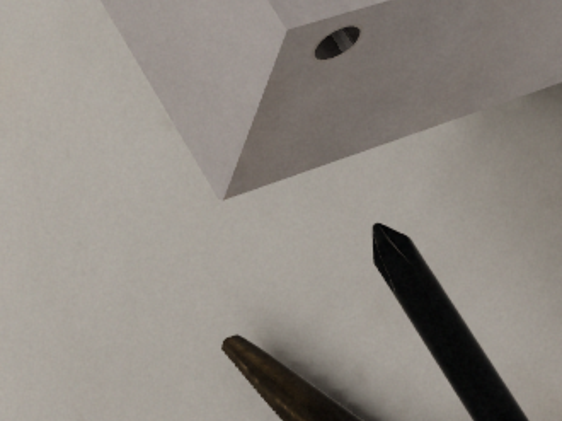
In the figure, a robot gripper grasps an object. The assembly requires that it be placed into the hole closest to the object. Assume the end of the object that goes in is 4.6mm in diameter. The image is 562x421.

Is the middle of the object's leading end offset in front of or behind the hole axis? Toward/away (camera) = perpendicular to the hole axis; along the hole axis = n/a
behind
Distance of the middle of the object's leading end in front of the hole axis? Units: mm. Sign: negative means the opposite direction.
-5.4
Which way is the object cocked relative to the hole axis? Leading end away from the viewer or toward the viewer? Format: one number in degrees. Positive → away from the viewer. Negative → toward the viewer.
15
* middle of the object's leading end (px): (376, 225)
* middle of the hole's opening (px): (337, 43)
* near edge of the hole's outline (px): (331, 33)
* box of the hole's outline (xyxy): [314, 26, 360, 59]
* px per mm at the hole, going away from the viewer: 4.2
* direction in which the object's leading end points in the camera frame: [-0.50, -0.73, 0.46]
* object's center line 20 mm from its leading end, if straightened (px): (475, 385)
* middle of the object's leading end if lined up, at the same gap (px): (421, 176)
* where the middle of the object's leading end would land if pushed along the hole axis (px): (295, 94)
